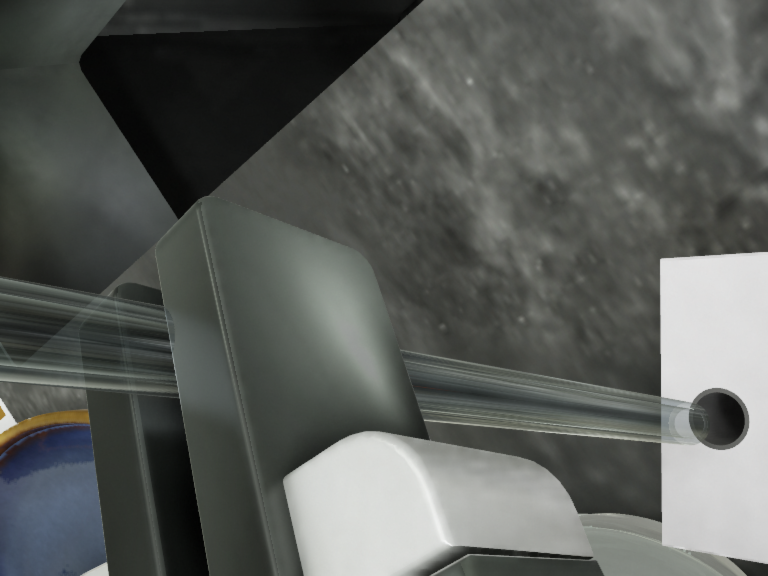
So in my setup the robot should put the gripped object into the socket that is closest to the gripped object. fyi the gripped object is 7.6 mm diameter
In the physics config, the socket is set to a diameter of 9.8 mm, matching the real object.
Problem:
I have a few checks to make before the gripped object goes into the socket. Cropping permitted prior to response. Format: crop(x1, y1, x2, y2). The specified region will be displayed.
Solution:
crop(578, 330, 768, 520)
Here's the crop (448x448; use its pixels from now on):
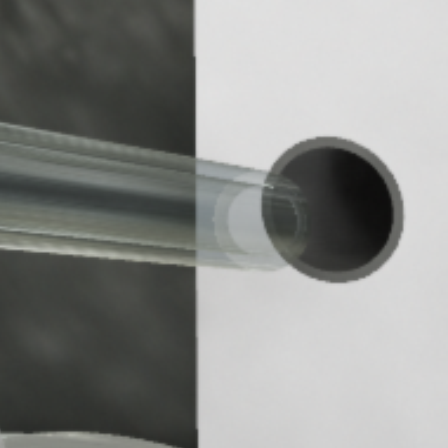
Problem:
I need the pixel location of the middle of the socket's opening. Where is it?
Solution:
(331, 209)
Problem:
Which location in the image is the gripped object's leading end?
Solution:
(262, 221)
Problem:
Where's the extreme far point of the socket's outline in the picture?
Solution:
(271, 215)
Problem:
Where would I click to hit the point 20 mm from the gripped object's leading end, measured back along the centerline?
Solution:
(144, 204)
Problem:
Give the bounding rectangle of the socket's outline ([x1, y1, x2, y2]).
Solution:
[271, 146, 393, 272]
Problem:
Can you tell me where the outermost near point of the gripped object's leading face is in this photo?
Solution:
(312, 216)
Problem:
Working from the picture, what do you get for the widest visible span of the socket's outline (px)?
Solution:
129
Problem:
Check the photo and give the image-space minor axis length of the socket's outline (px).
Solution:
118
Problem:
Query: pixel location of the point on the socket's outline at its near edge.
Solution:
(392, 202)
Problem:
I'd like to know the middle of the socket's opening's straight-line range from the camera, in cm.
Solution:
17.7 cm
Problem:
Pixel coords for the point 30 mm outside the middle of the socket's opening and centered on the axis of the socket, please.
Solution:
(150, 229)
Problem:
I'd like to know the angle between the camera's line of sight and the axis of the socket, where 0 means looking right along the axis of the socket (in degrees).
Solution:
23
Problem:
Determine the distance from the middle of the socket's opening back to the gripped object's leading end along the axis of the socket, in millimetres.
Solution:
12.3
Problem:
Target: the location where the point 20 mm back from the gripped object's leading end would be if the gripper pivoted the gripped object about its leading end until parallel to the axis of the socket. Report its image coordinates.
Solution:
(134, 235)
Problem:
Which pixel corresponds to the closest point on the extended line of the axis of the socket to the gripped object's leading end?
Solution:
(263, 216)
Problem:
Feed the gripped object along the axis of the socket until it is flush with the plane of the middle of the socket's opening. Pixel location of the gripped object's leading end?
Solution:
(330, 213)
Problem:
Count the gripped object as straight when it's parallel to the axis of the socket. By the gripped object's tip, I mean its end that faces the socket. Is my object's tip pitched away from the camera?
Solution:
Yes.
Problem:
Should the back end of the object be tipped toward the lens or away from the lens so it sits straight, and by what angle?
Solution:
Away from the lens, 3°
